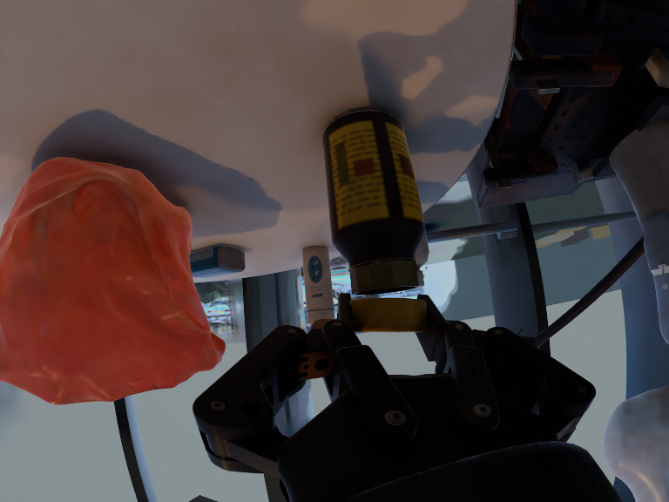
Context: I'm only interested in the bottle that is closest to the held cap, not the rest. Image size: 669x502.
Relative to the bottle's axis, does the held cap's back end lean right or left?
Left

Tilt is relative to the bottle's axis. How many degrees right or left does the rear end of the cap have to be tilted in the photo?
7° right.

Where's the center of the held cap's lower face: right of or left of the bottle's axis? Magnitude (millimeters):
0.0 mm

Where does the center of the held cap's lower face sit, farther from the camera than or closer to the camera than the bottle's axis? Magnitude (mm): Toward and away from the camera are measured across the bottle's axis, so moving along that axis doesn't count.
Can't tell exactly from this view: somewhere between 15.0 mm closer and 13.0 mm farther. A closer look or another angle would help.

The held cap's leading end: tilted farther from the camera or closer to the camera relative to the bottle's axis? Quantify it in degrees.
Farther, 4°

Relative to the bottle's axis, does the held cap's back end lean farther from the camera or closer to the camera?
Closer

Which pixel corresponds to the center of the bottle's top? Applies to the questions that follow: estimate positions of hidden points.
(385, 291)

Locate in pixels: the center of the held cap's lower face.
(387, 301)

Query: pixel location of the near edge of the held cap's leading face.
(386, 296)

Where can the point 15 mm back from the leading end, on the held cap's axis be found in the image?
(386, 329)

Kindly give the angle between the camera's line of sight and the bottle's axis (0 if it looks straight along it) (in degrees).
86°

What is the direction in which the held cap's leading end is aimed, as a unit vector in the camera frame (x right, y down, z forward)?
[0.04, -0.96, 0.27]

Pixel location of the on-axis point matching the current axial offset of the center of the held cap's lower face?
(387, 301)

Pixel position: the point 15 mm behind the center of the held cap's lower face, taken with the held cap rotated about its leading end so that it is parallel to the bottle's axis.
(390, 329)

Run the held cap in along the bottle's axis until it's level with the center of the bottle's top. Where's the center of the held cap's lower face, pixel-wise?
(385, 291)
